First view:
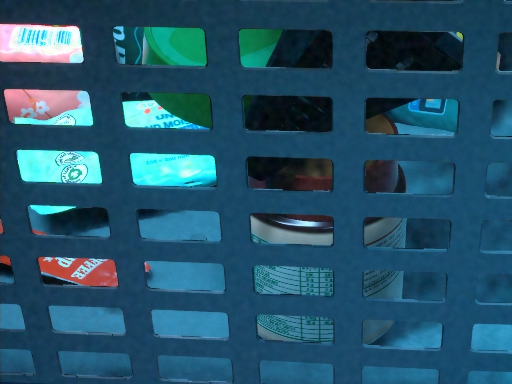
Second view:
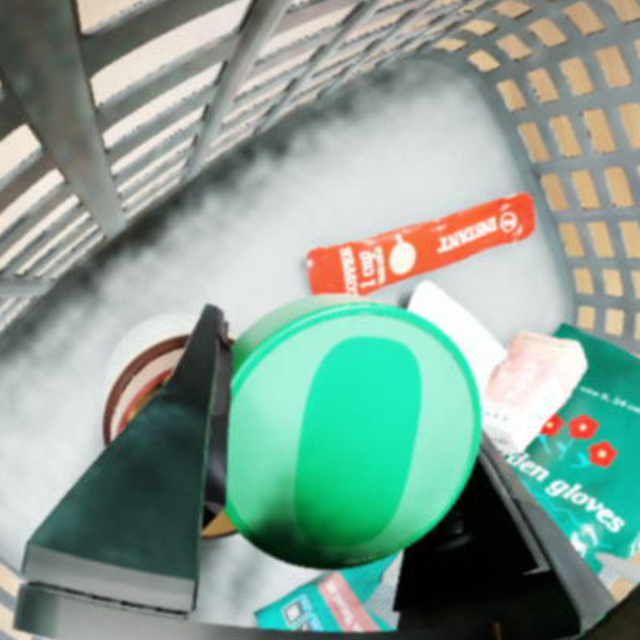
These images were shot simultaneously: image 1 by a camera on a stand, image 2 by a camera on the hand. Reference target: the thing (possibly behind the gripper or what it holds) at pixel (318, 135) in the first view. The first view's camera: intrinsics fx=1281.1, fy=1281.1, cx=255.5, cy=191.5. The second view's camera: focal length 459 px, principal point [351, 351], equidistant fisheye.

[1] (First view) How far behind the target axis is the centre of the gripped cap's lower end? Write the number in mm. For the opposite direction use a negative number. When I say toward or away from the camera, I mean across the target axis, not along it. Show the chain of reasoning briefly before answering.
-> The first view: leading end at [233, 74], target at [318, 135]
The second view: leading end at [332, 421], target at [212, 456]
Let g be the gap along the axis, d the offset away from the first view's camera, and s the offset to the right in the first view
s ≈ -30.9 mm
In the first view it looks 22.4 mm out along the axis: 0.85 g + 0.52 d + 0.02 s = 22.4
In the second view it looks 6.7 mm out along the axis: 0.45 g + 0.83 d + 0.33 s = 6.7
Solving: g = 21.9 mm, d = 8.5 mm
Final answer: 8.5

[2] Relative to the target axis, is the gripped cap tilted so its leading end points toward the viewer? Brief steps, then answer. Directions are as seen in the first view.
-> Leading end at [233, 74]
10 mm back along its center line: [235, 52]
If it were straight, that would be at [232, 50]
The difference has a component of 1.6 px toward the viewer
At about 1.3 px/mm, that's 1.6 / 1.3 = 1.2 mm
Its tail end leans asin(1.2 / 10) = 7° that way, so its leading end points away from the viewer
Final answer: No

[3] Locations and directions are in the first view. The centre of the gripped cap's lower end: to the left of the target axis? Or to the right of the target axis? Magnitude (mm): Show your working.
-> Leading end at [233, 74], target at [318, 135]
Gap along the axis ≈ 21.9 mm
Pushed straight on, it lands at [236, 125]
Its miss has a component of 82.6 px to the left
Scale that way ≈ 2.67 px/mm
Offset = 82.6 / 2.67 = 30.9 mm
Final answer: Left, 30.9 mm

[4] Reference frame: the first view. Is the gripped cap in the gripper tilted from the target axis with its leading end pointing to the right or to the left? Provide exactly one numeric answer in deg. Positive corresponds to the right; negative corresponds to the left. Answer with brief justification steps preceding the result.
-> Leading end at [233, 74]
10 mm back along its center line: [235, 52]
If it were straight, that would be at [232, 50]
The difference has a component of 3.0 px to the right
At about 2.75 px/mm, that's 3.0 / 2.75 = 1.1 mm
Its tail end leans asin(1.1 / 10) = 6° that way, so its leading end points to the left
Final answer: -6

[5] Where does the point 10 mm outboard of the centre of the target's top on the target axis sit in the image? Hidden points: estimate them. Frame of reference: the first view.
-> [318, 112]

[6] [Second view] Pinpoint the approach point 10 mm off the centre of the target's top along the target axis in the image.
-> [220, 470]

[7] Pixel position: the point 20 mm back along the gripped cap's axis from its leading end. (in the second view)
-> [358, 451]

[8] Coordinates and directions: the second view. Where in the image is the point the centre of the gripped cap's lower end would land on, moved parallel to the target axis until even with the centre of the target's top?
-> [301, 398]
